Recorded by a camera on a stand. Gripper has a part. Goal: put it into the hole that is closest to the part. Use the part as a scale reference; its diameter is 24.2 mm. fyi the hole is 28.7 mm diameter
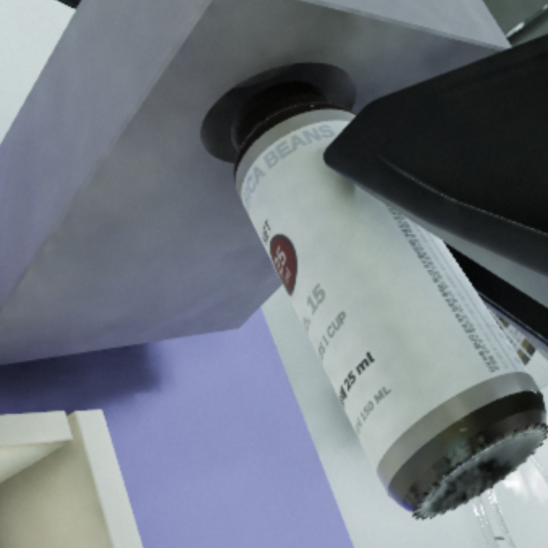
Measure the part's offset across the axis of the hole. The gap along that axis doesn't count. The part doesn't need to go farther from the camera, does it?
Yes, it does.
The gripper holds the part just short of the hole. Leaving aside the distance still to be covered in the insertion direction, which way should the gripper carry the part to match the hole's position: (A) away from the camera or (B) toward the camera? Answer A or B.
A
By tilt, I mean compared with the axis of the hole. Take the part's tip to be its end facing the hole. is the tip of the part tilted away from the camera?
yes
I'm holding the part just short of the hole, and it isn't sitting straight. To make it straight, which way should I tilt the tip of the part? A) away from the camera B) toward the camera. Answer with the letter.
B
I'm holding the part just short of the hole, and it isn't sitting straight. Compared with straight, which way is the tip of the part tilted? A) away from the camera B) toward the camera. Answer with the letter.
A
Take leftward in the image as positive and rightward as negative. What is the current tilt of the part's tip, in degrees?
4°
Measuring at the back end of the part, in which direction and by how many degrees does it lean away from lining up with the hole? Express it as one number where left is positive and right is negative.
-4°
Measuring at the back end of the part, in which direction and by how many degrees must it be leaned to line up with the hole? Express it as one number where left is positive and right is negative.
+4°
